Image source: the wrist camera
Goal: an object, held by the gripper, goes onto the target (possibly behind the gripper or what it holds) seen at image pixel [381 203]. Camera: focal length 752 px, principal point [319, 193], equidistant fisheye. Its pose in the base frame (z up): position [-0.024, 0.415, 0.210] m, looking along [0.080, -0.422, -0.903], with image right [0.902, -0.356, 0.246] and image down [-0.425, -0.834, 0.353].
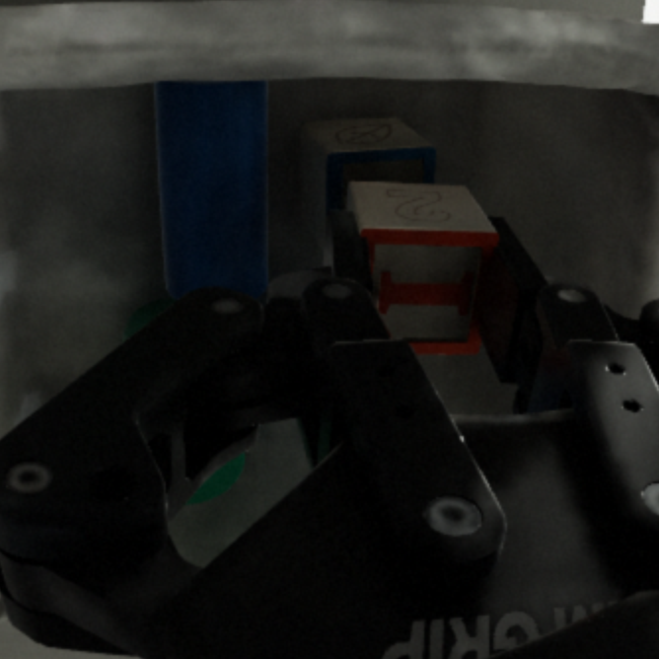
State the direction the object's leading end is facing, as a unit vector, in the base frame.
[0.18, -0.09, -0.98]
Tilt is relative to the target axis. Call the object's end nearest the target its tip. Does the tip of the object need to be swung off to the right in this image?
No.
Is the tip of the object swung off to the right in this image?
Yes.
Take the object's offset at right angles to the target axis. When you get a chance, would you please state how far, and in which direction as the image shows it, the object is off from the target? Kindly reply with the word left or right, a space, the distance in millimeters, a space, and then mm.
right 0.9 mm
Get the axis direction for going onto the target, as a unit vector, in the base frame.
[0.00, 0.00, -1.00]
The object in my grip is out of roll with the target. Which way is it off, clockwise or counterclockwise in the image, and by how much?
Clockwise, by 3°.
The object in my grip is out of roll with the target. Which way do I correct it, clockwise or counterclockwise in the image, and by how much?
Counterclockwise, by 3°.
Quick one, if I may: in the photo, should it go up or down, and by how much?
Up, 4.3 mm
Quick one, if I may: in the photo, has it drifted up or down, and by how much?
Down, 4.3 mm
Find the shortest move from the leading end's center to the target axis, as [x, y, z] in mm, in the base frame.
[0.7, 4.3, 0.0]
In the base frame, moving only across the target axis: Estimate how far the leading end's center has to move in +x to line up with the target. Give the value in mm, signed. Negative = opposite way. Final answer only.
0.7
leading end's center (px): [402, 239]
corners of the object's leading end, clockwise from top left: [348, 180], [467, 185], [452, 294], [339, 291]
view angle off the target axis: 29 deg
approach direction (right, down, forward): [-0.25, -0.35, 0.90]
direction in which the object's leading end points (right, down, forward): [-0.04, -0.35, 0.94]
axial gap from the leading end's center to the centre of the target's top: 14.1 mm
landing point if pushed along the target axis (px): [384, 218]
